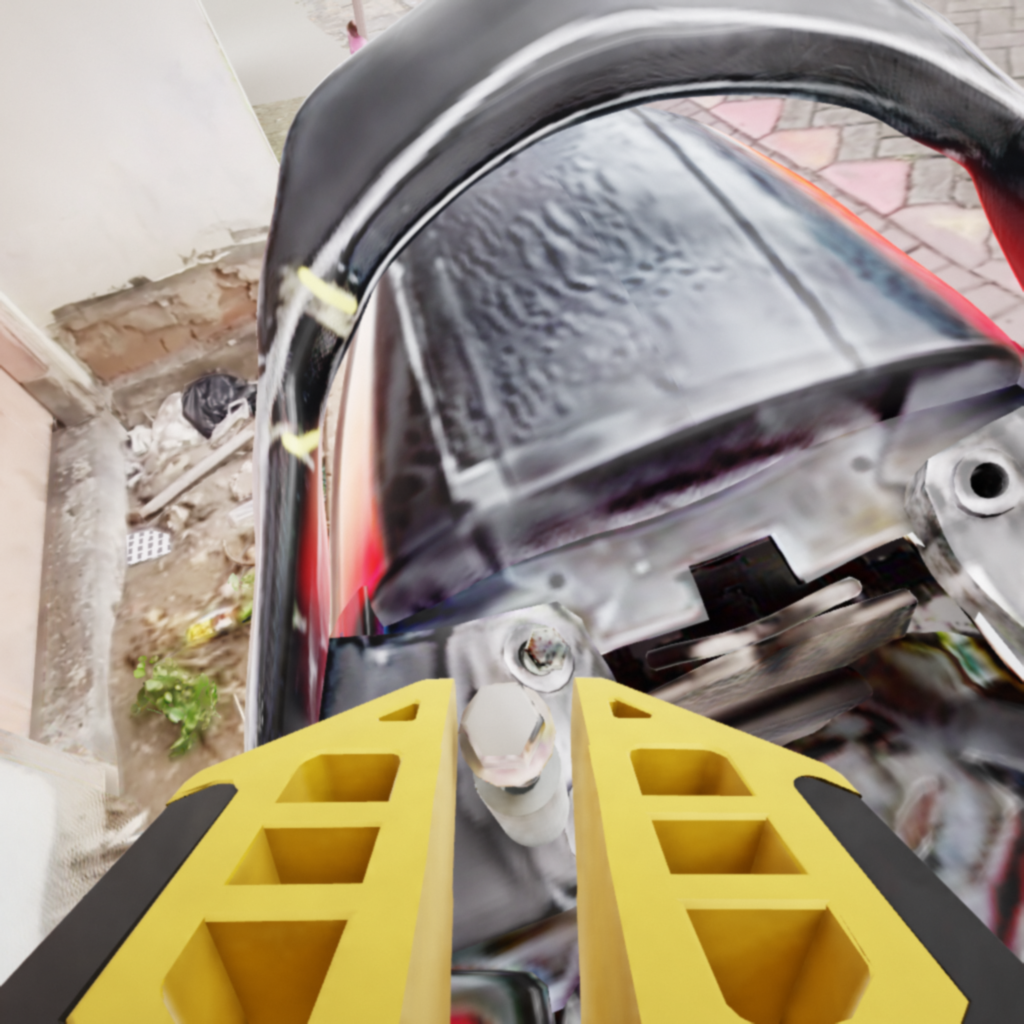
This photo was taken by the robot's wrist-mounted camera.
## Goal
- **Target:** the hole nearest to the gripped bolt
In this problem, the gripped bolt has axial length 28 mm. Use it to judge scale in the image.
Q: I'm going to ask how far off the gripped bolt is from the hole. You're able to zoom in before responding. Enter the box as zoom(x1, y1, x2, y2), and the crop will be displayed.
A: zoom(440, 720, 590, 870)
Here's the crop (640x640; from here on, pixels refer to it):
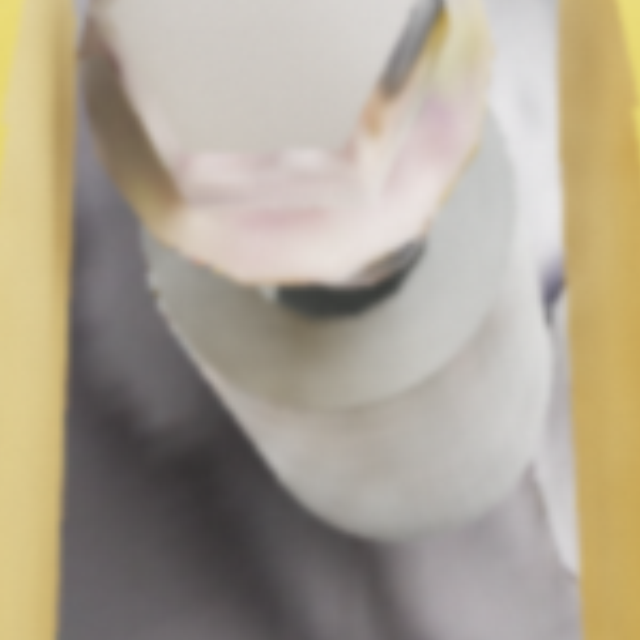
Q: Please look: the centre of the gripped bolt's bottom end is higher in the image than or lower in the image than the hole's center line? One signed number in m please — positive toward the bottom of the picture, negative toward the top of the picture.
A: 0.0001
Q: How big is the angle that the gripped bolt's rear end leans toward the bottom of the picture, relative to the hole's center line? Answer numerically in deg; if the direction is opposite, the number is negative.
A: 3
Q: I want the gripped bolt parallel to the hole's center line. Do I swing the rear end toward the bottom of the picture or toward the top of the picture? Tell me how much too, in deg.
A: up, 3°
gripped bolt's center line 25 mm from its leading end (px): (278, 34)
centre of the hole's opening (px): (327, 203)
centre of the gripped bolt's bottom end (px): (349, 193)
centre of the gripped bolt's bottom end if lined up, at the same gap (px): (322, 191)
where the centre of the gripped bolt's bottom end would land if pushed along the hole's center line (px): (354, 206)
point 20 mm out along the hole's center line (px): (264, 55)
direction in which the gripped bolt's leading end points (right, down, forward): [0.10, 0.53, 0.84]
